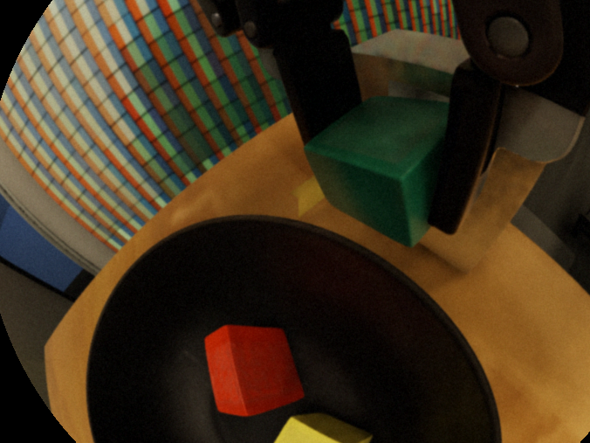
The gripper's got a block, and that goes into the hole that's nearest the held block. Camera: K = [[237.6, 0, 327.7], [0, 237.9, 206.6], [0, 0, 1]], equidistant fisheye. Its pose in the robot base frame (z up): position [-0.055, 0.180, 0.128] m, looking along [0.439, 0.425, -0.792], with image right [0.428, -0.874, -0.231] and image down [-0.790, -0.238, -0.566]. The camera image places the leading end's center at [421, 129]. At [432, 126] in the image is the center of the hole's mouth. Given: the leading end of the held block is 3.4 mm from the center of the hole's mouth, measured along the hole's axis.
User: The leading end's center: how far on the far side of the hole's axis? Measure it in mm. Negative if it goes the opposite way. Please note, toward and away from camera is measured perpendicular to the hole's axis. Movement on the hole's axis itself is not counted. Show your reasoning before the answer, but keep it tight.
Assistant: Leading end at [421, 129], hole at [432, 126]
Gap along the axis ≈ 3.4 mm
Pushed straight in, it lands at [426, 124]
Its miss has a component of 3.0 px further from the camera
Scale that way ≈ 2.16 px/mm
Offset = 3.0 / 2.16 = 1.4 mm
So: +1.4

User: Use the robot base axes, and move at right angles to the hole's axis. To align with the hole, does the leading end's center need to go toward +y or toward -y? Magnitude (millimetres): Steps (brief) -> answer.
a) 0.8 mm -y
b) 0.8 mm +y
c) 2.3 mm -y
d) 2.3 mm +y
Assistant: Move toward the bottom of the picture ≈ 2.0 mm, along [-0.29, -0.81, -0.52]
Move further from the camera ≈ -1.4 mm, along [0.17, 0.49, -0.86]
y: 2.0 × -0.81 + -1.4 × 0.49 = -2.3 mm
So: c

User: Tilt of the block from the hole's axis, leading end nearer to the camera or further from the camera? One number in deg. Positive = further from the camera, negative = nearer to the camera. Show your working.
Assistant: Leading end at [421, 129]
30 mm back along its center line: [361, 187]
If it were straight, that would be at [361, 188]
The difference has a component of 0.2 px nearer to the camera
At about 1.62 px/mm, that's 0.2 / 1.62 = 0.1 mm
Its rear end leans asin(0.1 / 30) = 0° that way
So: 0

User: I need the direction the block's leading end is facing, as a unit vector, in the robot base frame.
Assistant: [0.94, -0.34, -0.01]

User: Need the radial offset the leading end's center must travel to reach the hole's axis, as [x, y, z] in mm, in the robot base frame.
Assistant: [-0.8, -2.3, 0.2]

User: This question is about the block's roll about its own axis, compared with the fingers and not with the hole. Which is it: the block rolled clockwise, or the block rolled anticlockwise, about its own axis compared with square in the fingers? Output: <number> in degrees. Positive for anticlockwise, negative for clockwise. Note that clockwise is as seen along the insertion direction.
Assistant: +12

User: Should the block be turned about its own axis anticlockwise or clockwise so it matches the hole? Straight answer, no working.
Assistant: clockwise

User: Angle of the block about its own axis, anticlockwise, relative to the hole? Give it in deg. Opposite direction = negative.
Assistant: +14

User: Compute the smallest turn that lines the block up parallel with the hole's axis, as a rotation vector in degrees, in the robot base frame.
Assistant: [0, 0, 0]
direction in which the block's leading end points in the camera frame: [0.70, -0.66, 0.27]
